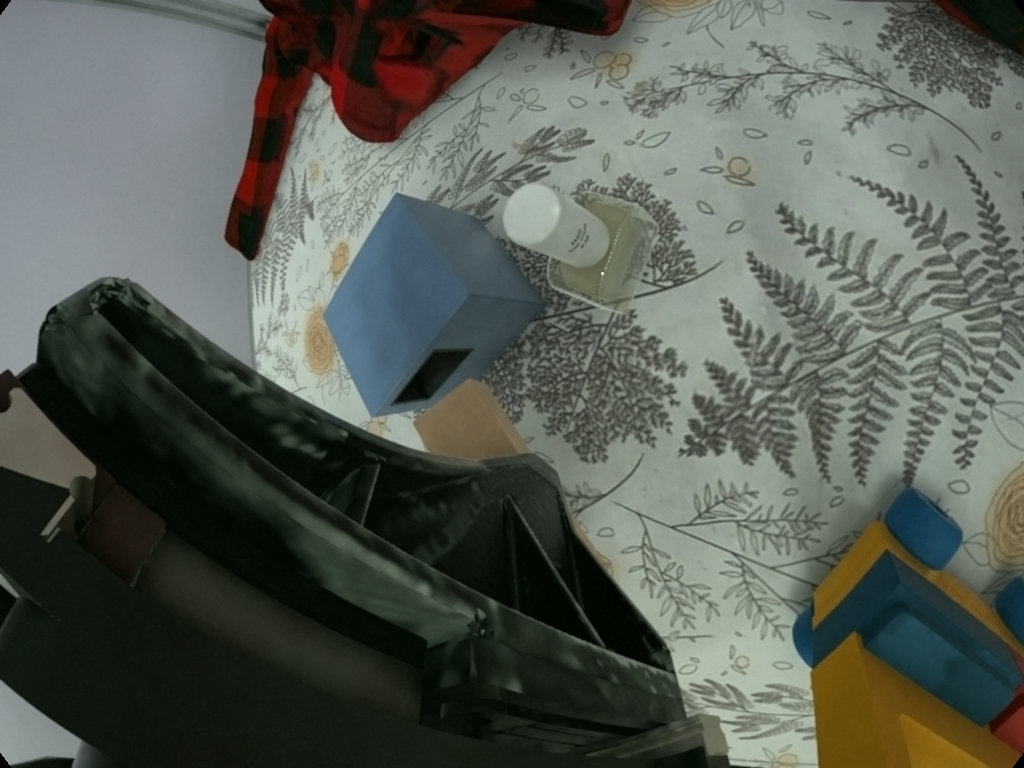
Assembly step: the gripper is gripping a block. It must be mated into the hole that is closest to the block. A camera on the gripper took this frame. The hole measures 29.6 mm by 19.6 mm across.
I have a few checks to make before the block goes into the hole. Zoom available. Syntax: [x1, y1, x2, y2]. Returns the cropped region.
[330, 270, 560, 500]
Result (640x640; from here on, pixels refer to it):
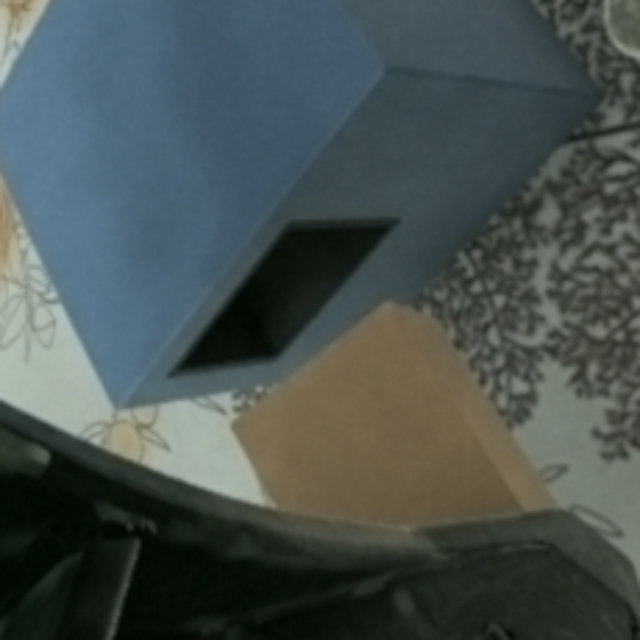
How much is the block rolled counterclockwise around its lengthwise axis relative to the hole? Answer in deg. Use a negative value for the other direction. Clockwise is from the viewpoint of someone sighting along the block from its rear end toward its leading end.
-21
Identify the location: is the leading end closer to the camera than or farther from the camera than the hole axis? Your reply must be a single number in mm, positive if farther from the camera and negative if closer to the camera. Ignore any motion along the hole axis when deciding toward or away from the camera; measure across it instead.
-12
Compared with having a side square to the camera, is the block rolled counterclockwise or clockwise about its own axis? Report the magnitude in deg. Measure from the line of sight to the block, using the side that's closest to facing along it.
counterclockwise, 19°
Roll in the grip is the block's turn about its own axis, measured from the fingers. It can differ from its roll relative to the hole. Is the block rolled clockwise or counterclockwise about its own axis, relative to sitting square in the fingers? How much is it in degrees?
clockwise, 10°
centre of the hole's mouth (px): (282, 298)
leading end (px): (333, 368)
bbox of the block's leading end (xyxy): [226, 297, 436, 430]
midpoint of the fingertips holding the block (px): (437, 567)
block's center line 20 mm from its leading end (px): (418, 508)
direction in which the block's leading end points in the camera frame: [-0.53, -0.80, 0.29]
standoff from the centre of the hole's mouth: 17 mm
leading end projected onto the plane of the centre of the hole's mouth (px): (267, 260)
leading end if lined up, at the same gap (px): (343, 400)
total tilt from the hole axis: 1°
